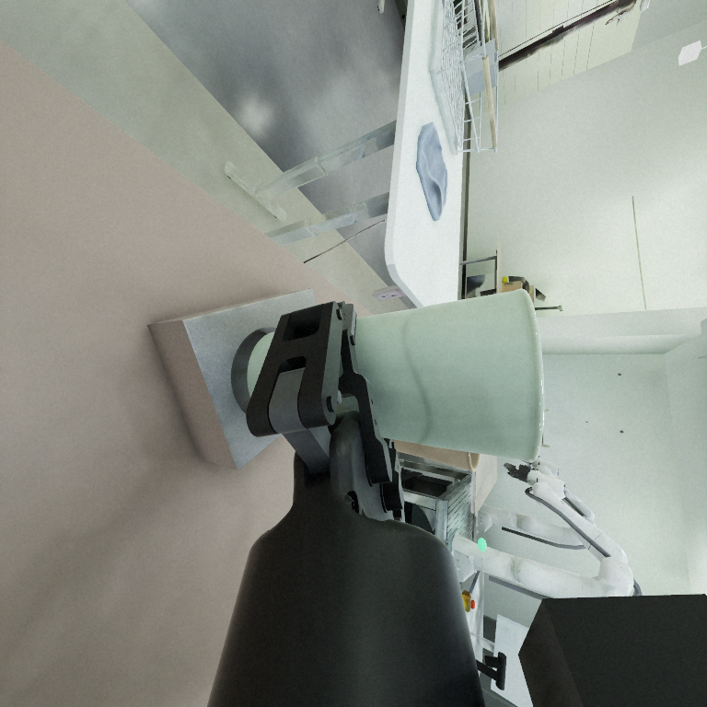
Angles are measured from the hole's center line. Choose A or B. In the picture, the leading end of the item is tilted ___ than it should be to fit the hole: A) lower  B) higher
A
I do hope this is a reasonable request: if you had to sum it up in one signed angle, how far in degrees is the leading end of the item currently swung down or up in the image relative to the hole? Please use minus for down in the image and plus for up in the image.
-2°
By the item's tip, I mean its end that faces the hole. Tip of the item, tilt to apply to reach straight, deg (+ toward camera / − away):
-9°
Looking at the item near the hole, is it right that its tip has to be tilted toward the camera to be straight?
No
